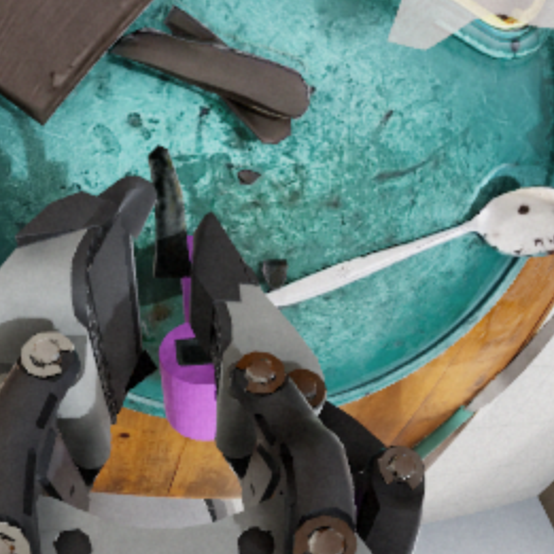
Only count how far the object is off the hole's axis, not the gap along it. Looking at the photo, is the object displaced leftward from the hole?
Yes

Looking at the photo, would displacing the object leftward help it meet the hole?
No

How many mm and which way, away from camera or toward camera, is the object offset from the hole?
1.8 mm toward the camera.

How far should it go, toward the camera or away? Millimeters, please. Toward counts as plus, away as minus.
-1.8 mm

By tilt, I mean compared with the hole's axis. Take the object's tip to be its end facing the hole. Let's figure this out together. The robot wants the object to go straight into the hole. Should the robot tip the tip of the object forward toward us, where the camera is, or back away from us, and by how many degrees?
Forward toward us, 6 degrees.

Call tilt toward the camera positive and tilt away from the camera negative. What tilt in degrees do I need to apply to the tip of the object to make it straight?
+6°
